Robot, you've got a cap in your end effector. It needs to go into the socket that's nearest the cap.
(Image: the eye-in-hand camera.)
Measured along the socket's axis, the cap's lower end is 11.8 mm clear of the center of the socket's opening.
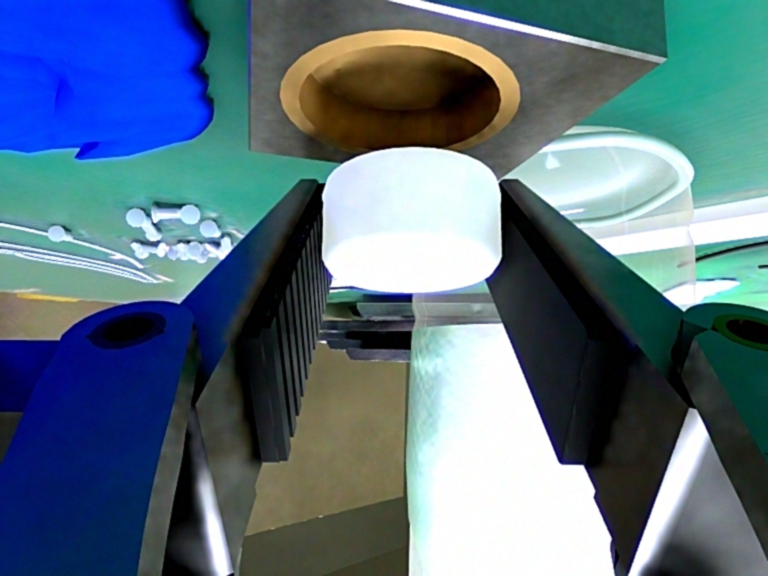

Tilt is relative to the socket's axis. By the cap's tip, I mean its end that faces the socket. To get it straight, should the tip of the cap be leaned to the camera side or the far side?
Lean it 6° to the camera side.

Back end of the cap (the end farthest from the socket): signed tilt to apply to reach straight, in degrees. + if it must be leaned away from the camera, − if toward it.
6°

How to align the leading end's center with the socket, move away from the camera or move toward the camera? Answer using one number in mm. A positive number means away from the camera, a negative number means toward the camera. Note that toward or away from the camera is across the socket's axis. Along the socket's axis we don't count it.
-12

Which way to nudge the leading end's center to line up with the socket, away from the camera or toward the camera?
toward
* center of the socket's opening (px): x=399, y=109
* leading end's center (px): x=410, y=193
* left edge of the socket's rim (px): x=300, y=108
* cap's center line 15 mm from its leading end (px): x=410, y=262
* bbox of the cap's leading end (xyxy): [323, 146, 498, 226]
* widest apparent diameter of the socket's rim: 202 px
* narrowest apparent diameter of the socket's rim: 107 px
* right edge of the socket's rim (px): x=499, y=110
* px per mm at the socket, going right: 5.4
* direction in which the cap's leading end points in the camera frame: [0.01, -0.97, 0.26]
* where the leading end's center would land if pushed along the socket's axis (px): x=411, y=139
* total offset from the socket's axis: 12 mm
